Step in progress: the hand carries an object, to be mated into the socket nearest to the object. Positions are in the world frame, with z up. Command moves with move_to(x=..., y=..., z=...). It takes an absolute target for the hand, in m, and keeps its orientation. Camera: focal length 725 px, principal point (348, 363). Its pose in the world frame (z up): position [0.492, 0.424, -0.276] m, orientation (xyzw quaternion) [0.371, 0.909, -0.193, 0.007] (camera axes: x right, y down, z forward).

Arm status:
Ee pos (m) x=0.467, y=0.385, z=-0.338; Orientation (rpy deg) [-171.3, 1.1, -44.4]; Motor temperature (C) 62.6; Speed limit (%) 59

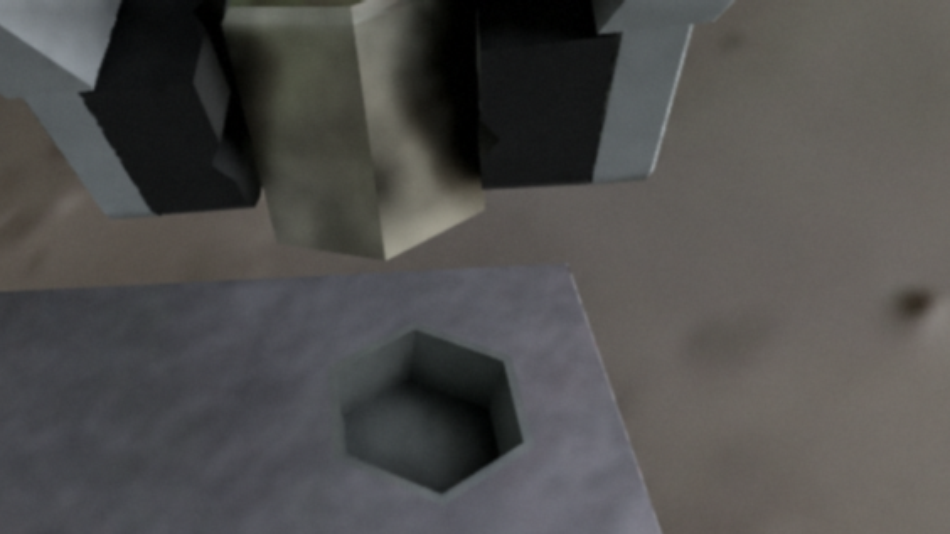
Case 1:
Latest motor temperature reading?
62.6 C
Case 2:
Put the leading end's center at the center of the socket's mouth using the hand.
move_to(x=0.473, y=0.396, z=-0.373)
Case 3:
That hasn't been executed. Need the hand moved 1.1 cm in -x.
move_to(x=0.456, y=0.385, z=-0.338)
